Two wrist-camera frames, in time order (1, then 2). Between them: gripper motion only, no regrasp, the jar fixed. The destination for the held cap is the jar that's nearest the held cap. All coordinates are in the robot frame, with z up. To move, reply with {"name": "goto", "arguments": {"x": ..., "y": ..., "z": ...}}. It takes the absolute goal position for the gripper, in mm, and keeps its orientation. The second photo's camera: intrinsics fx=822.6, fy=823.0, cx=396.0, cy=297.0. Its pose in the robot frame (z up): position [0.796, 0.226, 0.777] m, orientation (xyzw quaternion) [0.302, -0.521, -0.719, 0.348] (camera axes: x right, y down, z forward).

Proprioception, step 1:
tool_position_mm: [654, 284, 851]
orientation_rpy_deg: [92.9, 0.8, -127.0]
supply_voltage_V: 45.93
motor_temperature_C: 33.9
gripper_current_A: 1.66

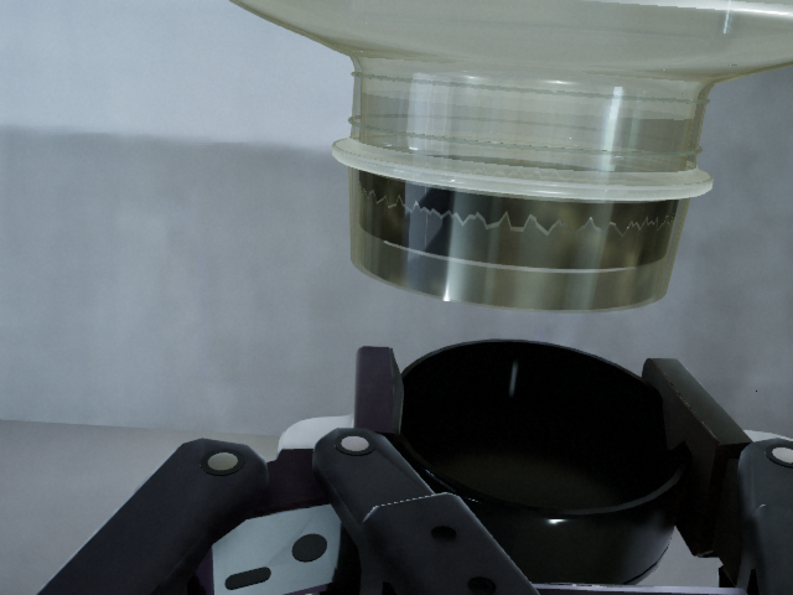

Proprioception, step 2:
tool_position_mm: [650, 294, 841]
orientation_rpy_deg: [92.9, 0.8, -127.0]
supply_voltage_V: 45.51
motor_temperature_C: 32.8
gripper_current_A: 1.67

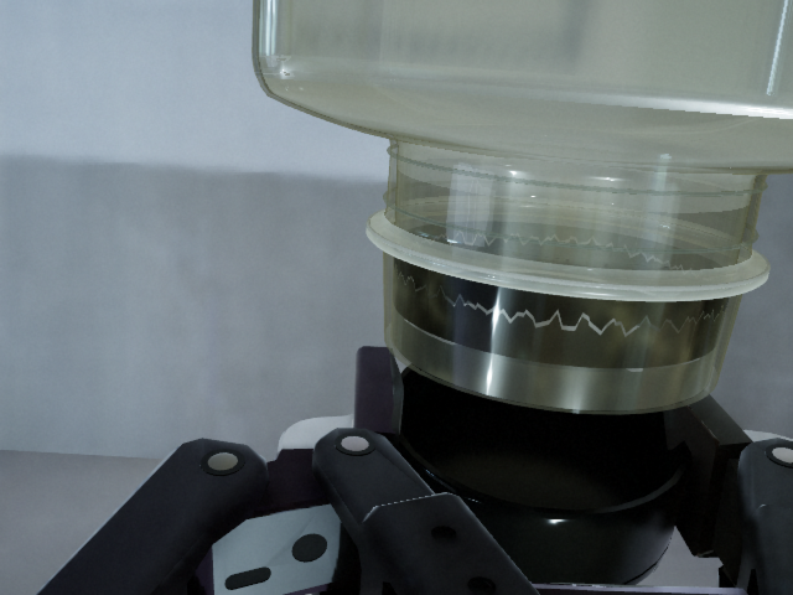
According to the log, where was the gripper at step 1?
[654, 284, 851]
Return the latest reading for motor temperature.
32.8 C
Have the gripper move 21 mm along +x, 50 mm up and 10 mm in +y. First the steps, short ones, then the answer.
Now at [650, 294, 841]
Move by [21, 10, 50]
x: 650 + 21 = 671
y: 294 + 10 = 304
z: 841 + 50 = 891
Answer: {"name": "goto", "arguments": {"x": 671, "y": 304, "z": 891}}
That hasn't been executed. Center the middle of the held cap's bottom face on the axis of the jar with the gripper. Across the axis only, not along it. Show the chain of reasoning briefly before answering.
Now at [650, 294, 841]
Move by [20, -8, 0]
x: 650 + 20 = 670
y: 294 - 8 = 286
z: 841 + 0 = 841
Answer: {"name": "goto", "arguments": {"x": 670, "y": 286, "z": 841}}
